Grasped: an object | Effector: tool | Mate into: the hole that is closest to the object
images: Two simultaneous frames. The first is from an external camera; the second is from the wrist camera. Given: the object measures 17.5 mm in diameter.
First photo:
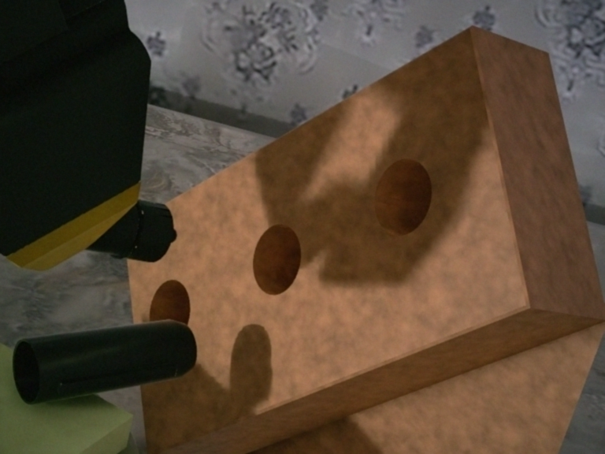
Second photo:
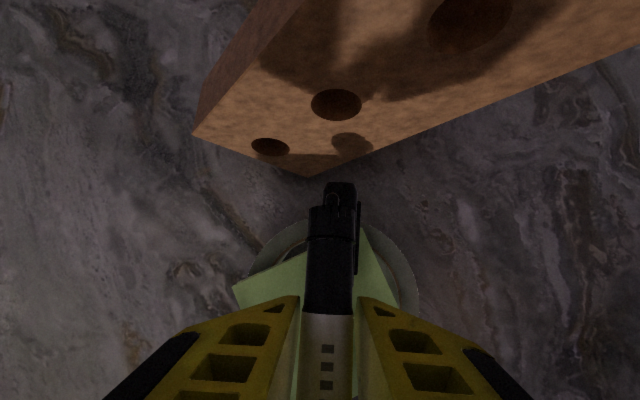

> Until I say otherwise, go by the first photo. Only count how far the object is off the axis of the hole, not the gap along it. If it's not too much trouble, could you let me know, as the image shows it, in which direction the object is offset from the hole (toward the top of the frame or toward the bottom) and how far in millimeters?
Toward the top of the frame, 1.8 mm
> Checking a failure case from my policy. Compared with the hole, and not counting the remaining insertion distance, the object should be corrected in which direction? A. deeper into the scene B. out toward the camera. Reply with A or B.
A
